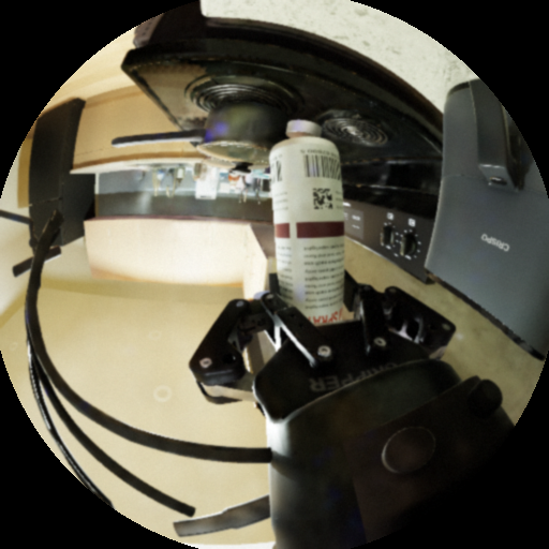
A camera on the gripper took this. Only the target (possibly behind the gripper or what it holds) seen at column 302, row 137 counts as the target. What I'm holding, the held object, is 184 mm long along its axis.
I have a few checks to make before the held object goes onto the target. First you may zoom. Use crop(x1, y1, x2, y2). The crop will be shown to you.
crop(190, 90, 370, 270)
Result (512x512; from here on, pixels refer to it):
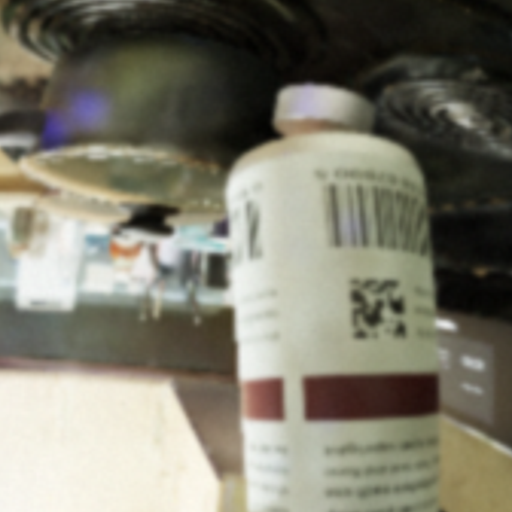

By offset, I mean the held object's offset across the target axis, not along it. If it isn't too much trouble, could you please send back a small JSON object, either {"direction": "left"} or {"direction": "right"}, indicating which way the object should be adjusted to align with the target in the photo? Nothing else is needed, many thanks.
{"direction": "left"}

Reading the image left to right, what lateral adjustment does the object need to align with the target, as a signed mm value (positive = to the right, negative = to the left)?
-2 mm
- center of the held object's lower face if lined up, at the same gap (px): [317, 162]

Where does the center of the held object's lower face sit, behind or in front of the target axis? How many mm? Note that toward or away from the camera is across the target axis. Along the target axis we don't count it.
Unclear from this view: probably between 1 mm behind and 14 mm behind. A closer look or another angle would help.
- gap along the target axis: 8 mm
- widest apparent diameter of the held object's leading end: 185 px
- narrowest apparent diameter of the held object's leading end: 65 px

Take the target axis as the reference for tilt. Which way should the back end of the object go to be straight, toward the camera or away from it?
Away from the camera, by 8°.
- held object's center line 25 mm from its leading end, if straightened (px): [309, 252]
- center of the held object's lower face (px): [323, 167]
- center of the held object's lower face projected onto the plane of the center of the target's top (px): [327, 140]
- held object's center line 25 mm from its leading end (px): [331, 252]

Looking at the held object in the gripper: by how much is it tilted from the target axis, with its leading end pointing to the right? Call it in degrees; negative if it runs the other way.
-13
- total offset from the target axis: 5 mm
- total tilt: 15 degrees
